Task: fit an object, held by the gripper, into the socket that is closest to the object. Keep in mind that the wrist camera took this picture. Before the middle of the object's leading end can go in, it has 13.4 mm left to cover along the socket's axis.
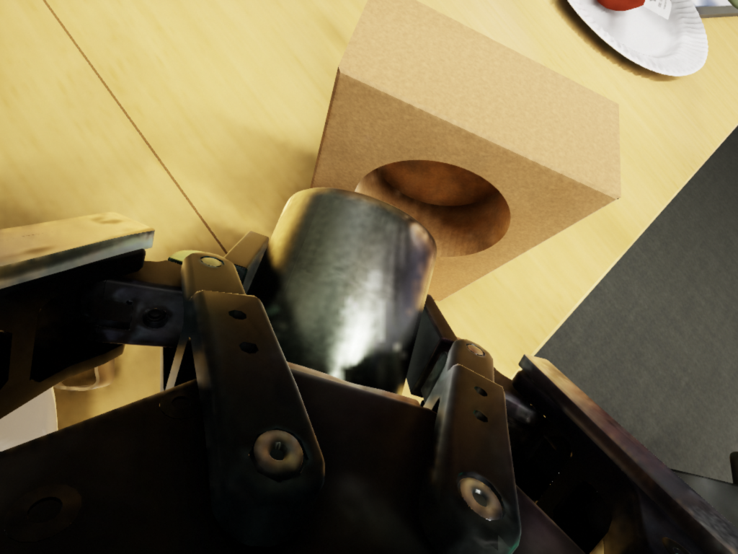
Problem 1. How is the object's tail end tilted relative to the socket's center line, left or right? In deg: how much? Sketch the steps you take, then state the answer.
Leading end at [363, 227]
50 mm back along its center line: [317, 361]
If it were straight, that would be at [321, 360]
The difference has a component of 5.9 px left
At about 3.09 px/mm, that's 5.9 / 3.09 = 1.9 mm
Its tail end leans asin(1.9 / 50) = 2° that way, so its leading end points right
Answer: Left, 2 degrees
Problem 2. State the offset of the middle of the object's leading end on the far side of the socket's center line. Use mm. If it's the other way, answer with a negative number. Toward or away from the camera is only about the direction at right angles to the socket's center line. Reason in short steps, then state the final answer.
Leading end at [363, 227], socket at [427, 217]
Gap along the axis ≈ 13.4 mm
Pushed straight in, it lands at [372, 198]
Its miss has a component of 3.4 px to the near side
Scale that way ≈ 1.53 px/mm
Offset = 3.4 / 1.53 = 2.2 mm
Answer: -2.2
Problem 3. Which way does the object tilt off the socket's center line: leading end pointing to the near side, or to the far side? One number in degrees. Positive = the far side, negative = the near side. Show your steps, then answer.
If it were straight, the object would be seen about 60° from end-on
It's seen about 69° from end-on
Its tail end leans 69 - 60 = 9° to the far side, so its leading end points to the near side
Answer: -9
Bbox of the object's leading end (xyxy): [291, 184, 437, 259]
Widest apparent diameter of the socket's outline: 158 px
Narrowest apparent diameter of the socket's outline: 94 px
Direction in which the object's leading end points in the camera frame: [0.30, -0.92, 0.24]
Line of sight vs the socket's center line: 55 degrees
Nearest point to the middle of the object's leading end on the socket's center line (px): [420, 246]
